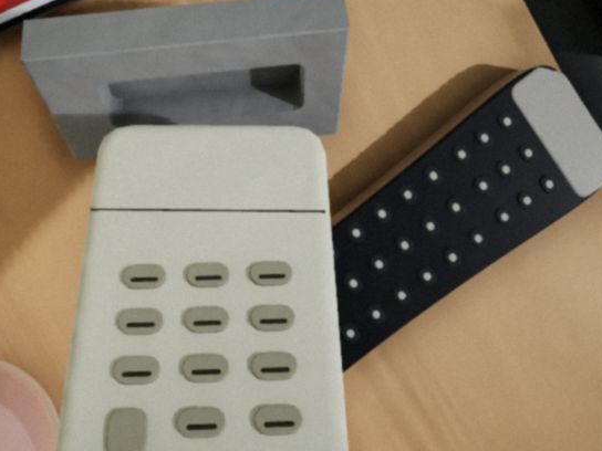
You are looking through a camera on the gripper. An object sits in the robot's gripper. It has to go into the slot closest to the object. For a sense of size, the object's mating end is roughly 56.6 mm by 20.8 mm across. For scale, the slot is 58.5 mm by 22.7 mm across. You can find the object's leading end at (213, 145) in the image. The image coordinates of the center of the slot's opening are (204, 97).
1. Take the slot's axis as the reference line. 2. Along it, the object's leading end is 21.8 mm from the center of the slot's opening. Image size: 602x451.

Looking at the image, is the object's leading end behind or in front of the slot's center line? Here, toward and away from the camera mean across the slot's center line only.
In front

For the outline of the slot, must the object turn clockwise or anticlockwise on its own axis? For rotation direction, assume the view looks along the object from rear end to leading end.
Anticlockwise

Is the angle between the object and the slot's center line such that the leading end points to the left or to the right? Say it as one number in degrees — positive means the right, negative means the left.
5

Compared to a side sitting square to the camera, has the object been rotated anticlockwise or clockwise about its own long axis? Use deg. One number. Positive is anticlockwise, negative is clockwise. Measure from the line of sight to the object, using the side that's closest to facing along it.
3

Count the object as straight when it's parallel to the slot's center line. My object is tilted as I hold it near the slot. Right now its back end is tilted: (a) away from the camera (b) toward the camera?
b

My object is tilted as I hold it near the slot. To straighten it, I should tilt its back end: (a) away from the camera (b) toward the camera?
a
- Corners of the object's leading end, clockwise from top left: (114, 121), (308, 121), (303, 166), (125, 167)
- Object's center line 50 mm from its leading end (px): (208, 322)
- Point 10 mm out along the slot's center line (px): (206, 126)
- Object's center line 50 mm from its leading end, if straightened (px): (226, 329)
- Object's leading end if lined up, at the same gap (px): (209, 161)
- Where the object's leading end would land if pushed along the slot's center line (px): (208, 78)
